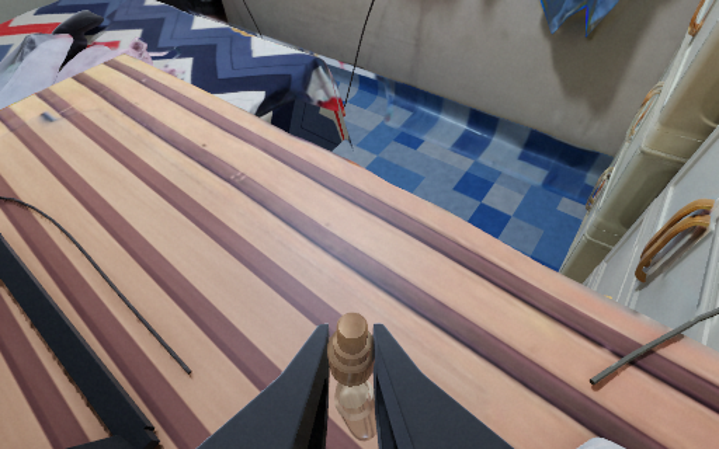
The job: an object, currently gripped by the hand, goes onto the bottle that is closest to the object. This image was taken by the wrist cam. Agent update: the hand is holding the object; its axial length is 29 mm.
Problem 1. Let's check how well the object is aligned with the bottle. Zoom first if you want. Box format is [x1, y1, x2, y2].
[280, 280, 430, 430]
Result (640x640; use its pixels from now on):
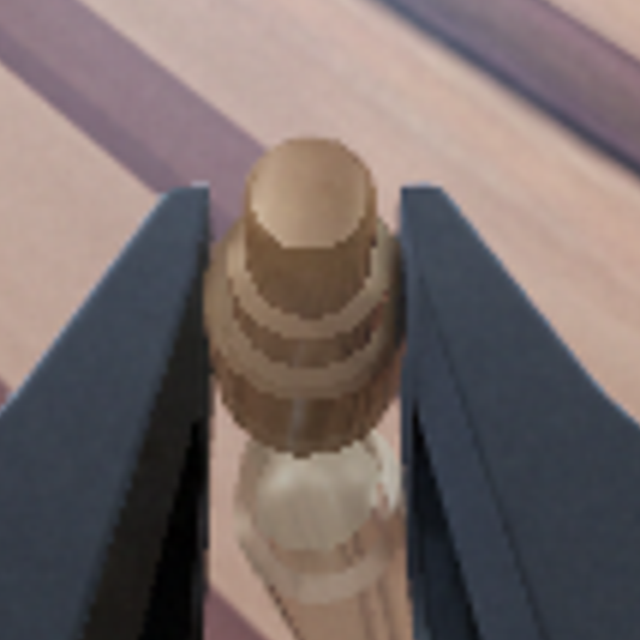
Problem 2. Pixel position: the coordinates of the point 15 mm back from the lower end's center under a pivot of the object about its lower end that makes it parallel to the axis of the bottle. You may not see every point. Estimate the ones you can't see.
(288, 286)
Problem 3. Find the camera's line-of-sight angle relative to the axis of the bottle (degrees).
13
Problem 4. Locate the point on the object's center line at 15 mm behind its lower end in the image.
(308, 280)
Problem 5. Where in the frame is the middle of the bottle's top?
(309, 471)
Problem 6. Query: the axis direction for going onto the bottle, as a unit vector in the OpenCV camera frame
[0.07, 0.60, 0.80]
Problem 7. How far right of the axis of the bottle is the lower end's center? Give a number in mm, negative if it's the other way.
0.3
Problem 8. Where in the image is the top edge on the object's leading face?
(309, 259)
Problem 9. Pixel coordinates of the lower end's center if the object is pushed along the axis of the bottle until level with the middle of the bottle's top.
(314, 376)
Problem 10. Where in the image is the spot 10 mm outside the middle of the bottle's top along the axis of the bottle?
(297, 437)
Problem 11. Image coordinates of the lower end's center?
(308, 354)
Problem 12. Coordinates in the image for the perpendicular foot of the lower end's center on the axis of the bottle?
(302, 452)
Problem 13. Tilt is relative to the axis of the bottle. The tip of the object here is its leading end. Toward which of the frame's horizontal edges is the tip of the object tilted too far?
Toward the bottom edge
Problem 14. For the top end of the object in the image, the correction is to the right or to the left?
left
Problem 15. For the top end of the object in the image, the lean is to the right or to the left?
right
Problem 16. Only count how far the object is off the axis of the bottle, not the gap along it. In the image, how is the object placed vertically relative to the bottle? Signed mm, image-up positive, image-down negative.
+6.7 mm
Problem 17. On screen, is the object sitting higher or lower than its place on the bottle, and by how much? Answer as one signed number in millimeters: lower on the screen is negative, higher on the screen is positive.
+6.7 mm
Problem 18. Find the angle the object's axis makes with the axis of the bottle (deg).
5
